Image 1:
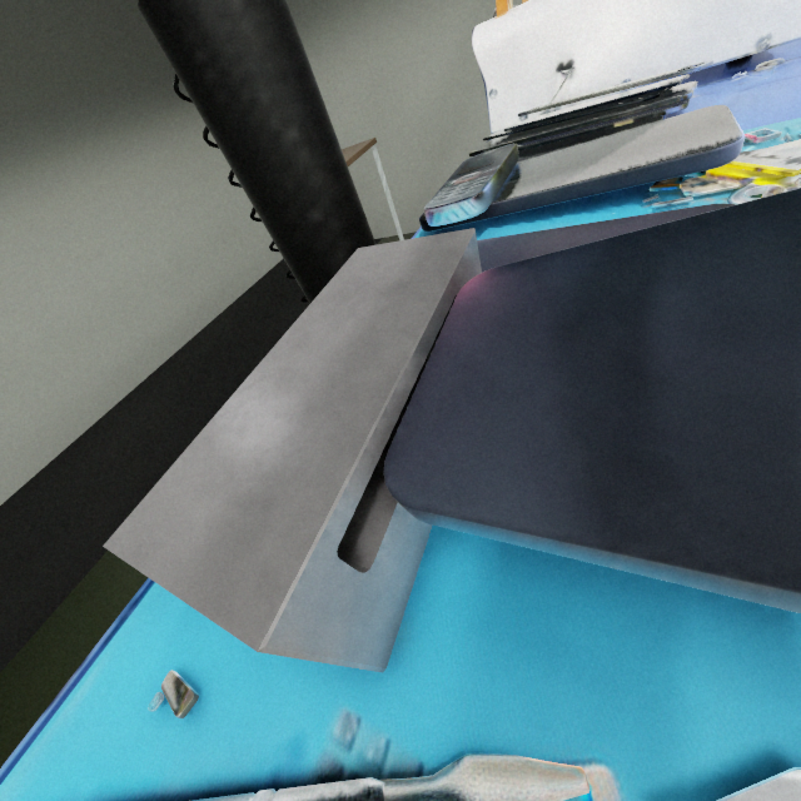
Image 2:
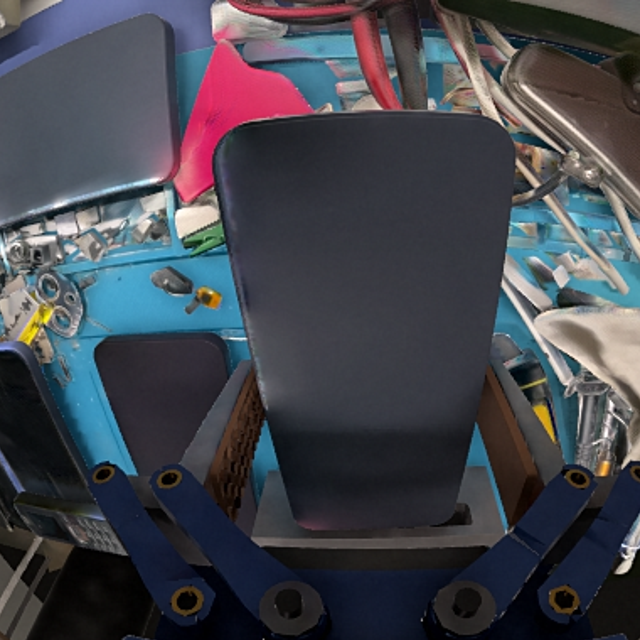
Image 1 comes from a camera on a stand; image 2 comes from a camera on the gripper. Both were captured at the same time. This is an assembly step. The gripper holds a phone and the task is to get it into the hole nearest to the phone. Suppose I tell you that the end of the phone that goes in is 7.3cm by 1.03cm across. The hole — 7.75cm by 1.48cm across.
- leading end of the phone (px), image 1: [433, 372]
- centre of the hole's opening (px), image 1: [420, 408]
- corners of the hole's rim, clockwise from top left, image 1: [456, 292], [465, 331], [367, 577], [334, 555]
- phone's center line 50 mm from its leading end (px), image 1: [697, 352]
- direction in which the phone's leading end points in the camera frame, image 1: [-0.81, 0.02, 0.58]
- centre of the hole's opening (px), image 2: [391, 516]
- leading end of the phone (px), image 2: [373, 520]
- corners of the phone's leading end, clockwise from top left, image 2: [308, 513], [438, 508], [440, 526], [307, 531]
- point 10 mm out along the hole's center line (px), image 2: [392, 502]
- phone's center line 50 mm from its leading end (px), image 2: [372, 452]
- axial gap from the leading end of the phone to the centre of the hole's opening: 1.8 mm
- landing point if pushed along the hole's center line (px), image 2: [373, 523]
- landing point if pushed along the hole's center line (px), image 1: [427, 372]

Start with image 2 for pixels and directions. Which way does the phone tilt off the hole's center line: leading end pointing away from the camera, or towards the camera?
away

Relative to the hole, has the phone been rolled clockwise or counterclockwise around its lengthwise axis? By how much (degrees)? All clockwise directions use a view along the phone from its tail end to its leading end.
counterclockwise, 1°

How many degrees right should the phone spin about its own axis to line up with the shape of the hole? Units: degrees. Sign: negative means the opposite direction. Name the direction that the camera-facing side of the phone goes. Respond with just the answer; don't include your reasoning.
-1

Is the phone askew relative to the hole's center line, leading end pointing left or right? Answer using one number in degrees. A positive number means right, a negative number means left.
0

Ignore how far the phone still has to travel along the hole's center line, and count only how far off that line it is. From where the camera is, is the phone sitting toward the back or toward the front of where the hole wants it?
front

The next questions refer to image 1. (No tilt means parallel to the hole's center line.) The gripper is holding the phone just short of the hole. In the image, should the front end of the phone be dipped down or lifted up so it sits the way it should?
up

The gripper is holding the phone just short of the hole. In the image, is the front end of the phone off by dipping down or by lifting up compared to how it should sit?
down
